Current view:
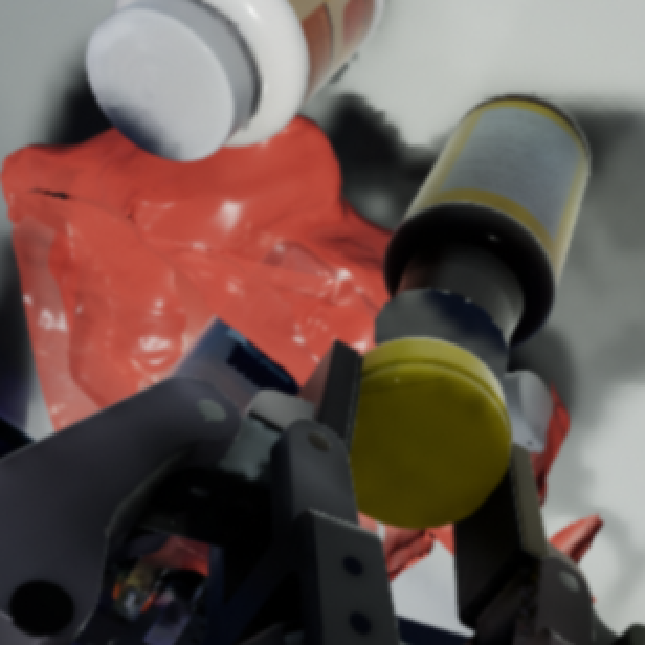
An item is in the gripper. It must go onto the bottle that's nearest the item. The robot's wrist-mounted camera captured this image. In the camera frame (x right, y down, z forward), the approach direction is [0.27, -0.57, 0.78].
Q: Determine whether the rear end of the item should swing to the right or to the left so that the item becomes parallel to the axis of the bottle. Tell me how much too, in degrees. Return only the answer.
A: Left, 11°
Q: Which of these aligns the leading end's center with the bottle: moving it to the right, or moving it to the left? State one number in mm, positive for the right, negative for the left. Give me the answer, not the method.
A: -1.7
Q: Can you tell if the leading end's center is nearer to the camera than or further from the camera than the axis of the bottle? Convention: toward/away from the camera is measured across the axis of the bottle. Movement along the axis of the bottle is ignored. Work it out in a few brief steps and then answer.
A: Leading end at (417, 416), bottle at (439, 346)
Gap along the axis ≈ 28.8 mm
Pushed straight on, it lands at (451, 336)
Its miss has a component of 14.3 px nearer to the camera
Scale that way ≈ 2.89 px/mm
Offset = 14.3 / 2.89 = 4.9 mm
Answer: Nearer
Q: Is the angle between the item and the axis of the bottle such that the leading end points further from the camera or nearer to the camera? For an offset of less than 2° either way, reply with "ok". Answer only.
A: Further
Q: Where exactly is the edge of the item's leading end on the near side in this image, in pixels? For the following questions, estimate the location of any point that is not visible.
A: (443, 340)
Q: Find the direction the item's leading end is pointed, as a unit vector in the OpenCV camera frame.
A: [0.00, -0.37, 0.93]
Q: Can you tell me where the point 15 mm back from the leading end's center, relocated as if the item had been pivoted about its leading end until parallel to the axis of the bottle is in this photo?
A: (397, 466)
